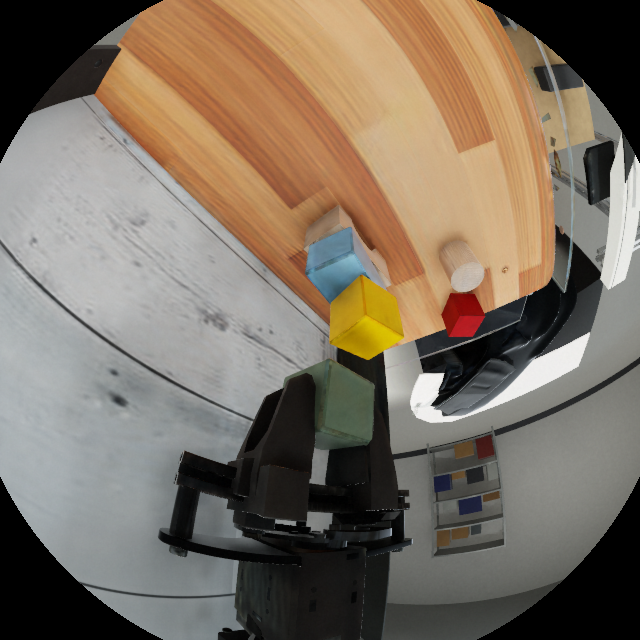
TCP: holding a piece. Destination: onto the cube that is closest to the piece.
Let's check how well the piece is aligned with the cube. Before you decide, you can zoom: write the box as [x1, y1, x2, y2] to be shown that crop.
[230, 260, 450, 480]
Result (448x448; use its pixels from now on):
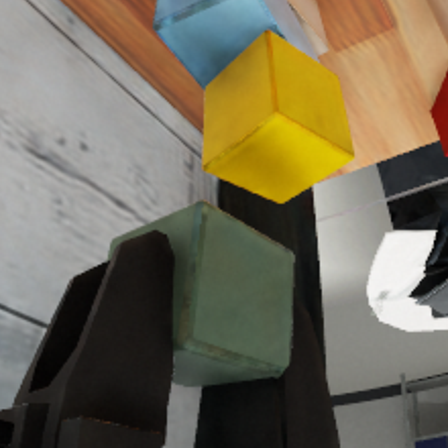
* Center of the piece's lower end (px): (201, 244)
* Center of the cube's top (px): (279, 165)
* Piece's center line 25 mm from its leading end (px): (188, 354)
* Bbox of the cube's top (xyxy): [199, 112, 358, 207]
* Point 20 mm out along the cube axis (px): (284, 237)
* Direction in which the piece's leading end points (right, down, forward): [0.12, -0.76, 0.64]
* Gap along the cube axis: 22 mm

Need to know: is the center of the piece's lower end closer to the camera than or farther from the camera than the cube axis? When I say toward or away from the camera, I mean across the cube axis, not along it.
Closer

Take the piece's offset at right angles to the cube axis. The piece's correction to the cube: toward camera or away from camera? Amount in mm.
Away from camera, 2 mm.

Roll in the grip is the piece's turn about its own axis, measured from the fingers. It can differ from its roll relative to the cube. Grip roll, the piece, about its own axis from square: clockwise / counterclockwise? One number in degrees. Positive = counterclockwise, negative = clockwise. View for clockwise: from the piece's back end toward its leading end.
-6

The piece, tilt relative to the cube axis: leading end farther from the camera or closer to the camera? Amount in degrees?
0°

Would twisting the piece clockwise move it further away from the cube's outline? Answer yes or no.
Yes

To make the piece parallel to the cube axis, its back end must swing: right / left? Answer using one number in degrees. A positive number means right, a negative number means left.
4

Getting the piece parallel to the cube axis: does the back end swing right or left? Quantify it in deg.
Right, 4°
